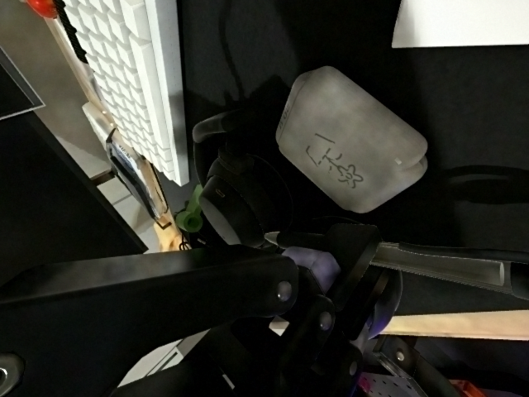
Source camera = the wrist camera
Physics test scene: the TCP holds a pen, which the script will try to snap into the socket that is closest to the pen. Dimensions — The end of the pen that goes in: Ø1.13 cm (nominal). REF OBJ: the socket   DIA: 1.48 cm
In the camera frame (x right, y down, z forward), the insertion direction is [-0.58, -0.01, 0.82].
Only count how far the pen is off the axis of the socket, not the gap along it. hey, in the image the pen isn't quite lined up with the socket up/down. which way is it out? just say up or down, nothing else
up

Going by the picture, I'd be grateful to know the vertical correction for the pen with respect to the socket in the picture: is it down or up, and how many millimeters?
Down, 6 mm

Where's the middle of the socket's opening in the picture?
(193, 222)

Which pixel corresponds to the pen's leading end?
(266, 236)

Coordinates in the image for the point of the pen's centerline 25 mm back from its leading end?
(291, 240)

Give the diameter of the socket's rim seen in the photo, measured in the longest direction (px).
12

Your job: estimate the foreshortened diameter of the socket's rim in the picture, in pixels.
11

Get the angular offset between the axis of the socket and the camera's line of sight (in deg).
19

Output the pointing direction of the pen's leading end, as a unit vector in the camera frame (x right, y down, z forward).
[-0.58, 0.04, 0.81]

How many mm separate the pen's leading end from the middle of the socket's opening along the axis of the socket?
Unclear at this size: roughly 139 to 169 mm. A closer look would help.

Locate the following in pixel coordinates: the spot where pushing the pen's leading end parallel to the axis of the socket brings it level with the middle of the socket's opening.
(194, 217)

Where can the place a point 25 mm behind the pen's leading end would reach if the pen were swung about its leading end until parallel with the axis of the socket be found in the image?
(291, 242)
